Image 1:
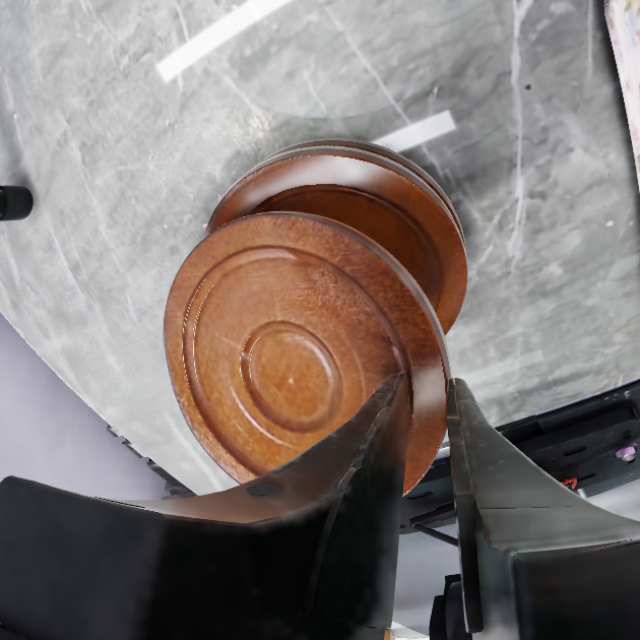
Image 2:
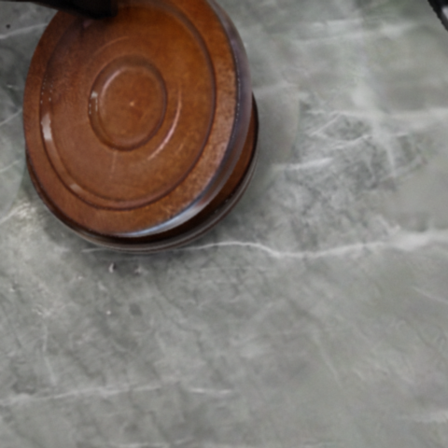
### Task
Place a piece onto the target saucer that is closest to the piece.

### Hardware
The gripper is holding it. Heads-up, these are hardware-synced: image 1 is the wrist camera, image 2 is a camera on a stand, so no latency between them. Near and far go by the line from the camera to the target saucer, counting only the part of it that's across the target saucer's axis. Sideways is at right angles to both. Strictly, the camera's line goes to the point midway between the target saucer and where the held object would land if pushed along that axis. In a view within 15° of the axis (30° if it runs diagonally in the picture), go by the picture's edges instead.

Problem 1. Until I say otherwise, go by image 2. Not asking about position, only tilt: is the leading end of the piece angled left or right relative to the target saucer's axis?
right

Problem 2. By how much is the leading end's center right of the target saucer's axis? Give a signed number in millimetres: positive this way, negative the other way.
4.4

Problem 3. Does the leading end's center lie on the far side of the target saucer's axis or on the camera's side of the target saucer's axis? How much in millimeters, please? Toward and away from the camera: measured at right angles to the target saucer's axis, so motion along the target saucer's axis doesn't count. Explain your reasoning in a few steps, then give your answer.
Image 2: leading end at (137,106), target saucer at (138,131)
Image 1: leading end at (298,370), target saucer at (330,284)
Let g be the gap along the axis, d the offset away from image 2's camera, and s the offset to the right in image 2
s ≈ 4.4 mm
In image 2 it looks 9.8 mm out along the axis: 0.45 g + 0.89 d - 0.01 s = 9.8
In image 1 it looks 32.4 mm out along the axis: 0.6 g - 0.5 d + 0.62 s = 32.4
Solving: g = 41.3 mm, d = -9.8 mm
Answer: 9.8 mm to the camera's side

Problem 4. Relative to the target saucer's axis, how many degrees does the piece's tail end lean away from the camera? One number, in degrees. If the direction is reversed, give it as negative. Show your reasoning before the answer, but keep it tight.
Leading end at (137,106)
10 mm back along its center line: (124,104)
If it were straight, that would be at (133,96)
The difference has a component of 1.9 px towards the camera
At about 2.1 px/mm, that's 1.9 / 2.1 = 0.9 mm
Its tail end leans asin(0.9 / 10) = 5° that way, so its leading end points away from the camera
Answer: -5
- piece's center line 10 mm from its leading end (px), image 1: (285,380)
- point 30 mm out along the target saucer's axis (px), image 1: (320,333)
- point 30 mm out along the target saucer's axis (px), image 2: (125,103)
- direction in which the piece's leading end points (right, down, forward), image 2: [0.60, -0.03, 0.80]
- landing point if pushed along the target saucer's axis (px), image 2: (154,144)
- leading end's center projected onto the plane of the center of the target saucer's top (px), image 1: (315,300)
